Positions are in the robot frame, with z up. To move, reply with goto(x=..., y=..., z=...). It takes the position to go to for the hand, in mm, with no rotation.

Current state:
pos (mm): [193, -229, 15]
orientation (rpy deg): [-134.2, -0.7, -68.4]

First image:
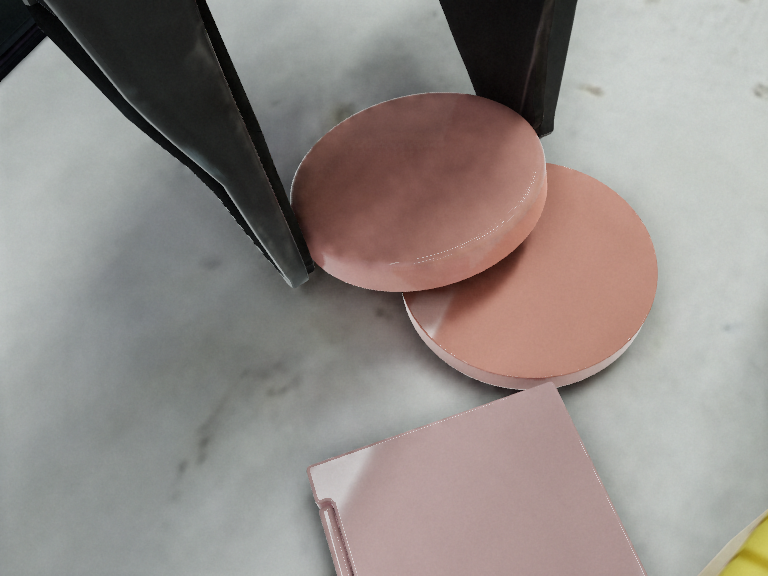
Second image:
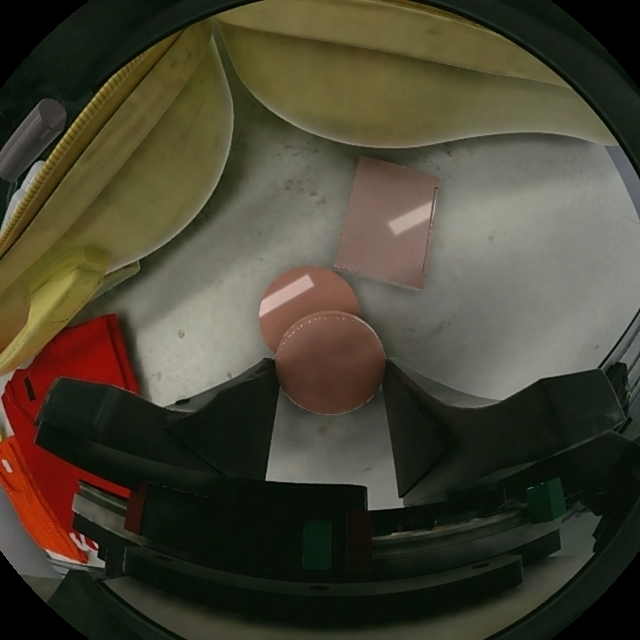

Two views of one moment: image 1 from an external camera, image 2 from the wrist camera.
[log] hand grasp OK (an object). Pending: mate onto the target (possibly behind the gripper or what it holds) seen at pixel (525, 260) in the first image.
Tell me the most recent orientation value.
[-134.2, -0.7, -68.4]
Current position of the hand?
[193, -229, 15]
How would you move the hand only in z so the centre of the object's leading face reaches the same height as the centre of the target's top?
goto(x=193, y=-229, z=9)
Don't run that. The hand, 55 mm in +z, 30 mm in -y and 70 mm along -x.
goto(x=123, y=-259, z=70)
